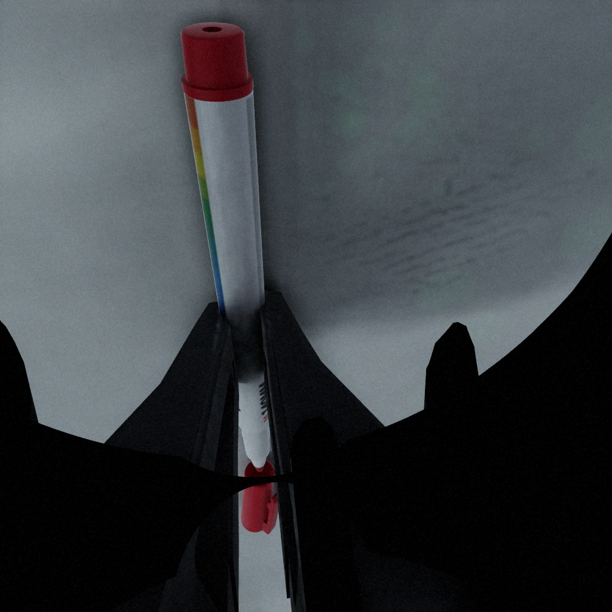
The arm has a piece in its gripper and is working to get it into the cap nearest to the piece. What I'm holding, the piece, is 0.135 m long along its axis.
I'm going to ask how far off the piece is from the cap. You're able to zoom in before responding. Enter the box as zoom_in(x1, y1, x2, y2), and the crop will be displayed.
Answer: zoom_in(210, 410, 310, 510)
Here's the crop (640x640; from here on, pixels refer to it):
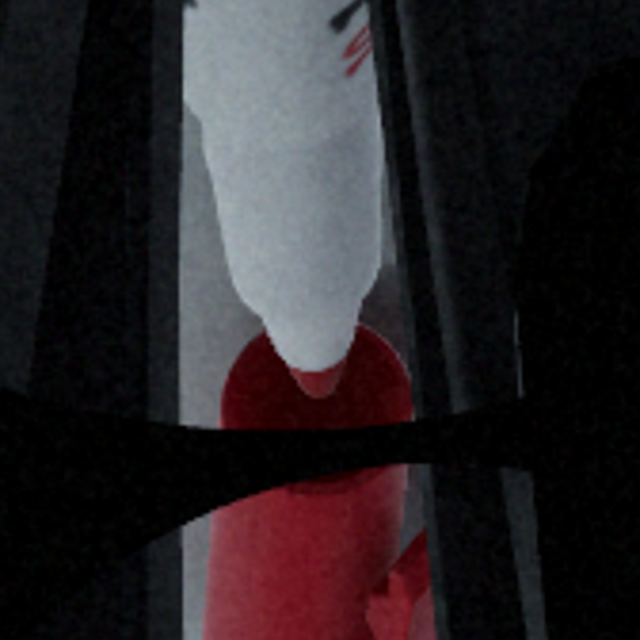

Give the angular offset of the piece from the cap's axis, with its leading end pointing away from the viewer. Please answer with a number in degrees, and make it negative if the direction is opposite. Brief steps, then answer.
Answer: If it were straight, the piece would be seen about 27° from end-on
It's seen about 25° from end-on
Its tail end leans 27 - 25 = 2° toward the viewer, so its leading end points away from the viewer
Answer: 2

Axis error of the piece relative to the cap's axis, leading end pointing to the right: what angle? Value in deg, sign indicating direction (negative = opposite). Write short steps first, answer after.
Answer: Leading end at [319, 386]
30 mm back along its center line: [289, 109]
If it were straight, that would be at [345, 89]
The difference has a component of 54.3 px to the left
At about 20.84 px/mm, that's 54.3 / 20.84 = 2.6 mm
Its tail end leans asin(2.6 / 30) = 5° that way, so its leading end points to the right
Answer: 5

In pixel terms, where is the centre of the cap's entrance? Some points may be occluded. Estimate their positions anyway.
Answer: [317, 402]

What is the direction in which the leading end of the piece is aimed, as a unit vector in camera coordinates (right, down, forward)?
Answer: [-0.03, 0.71, 0.71]

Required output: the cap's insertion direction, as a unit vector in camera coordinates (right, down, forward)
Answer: [-0.11, 0.73, 0.67]

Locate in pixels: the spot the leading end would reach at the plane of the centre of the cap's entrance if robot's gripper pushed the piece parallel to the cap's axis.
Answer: [317, 408]
